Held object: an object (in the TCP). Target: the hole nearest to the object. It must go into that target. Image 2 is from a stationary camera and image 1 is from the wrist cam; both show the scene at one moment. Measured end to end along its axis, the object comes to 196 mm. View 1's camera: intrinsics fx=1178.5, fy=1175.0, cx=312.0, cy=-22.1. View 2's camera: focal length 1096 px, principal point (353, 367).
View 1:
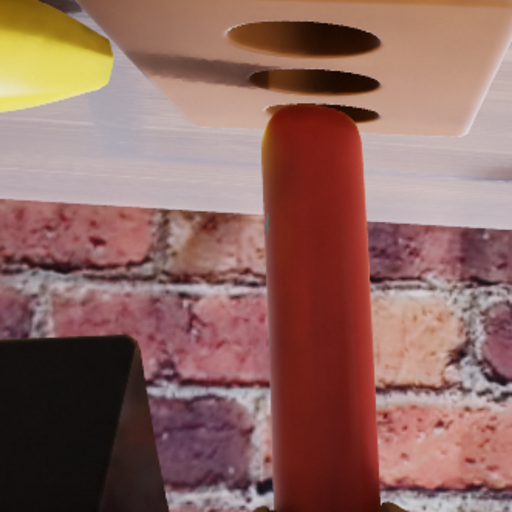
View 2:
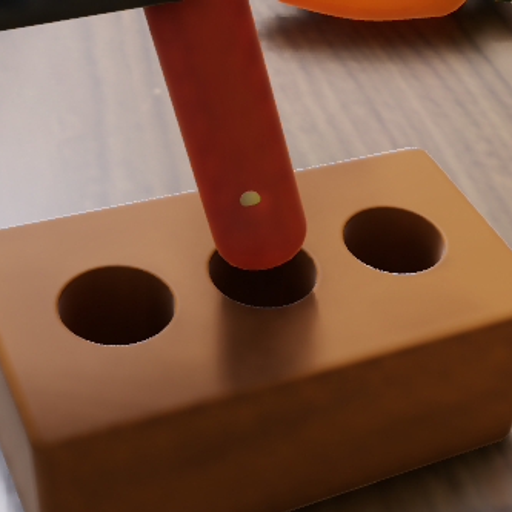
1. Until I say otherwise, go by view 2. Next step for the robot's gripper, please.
Swing the object's rear end 15 degrees to the right and 6 degrees away from the viewer, pivoting on its leading end. Then push it straight in.
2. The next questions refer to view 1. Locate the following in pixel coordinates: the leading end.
(309, 112)
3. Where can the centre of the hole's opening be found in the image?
(314, 82)
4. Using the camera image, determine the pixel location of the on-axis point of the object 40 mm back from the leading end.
(299, 382)
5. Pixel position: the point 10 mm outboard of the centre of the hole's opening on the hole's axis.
(310, 147)
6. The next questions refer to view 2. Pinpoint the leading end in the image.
(266, 251)
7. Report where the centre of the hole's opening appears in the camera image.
(263, 270)
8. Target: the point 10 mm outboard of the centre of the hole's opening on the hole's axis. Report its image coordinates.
(266, 228)
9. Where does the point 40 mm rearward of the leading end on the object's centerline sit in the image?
(214, 71)
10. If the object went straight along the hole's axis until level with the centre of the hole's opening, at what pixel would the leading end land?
(264, 271)
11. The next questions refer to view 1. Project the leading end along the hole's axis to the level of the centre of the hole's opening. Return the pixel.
(311, 82)
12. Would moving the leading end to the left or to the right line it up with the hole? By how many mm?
Right, 0.4 mm
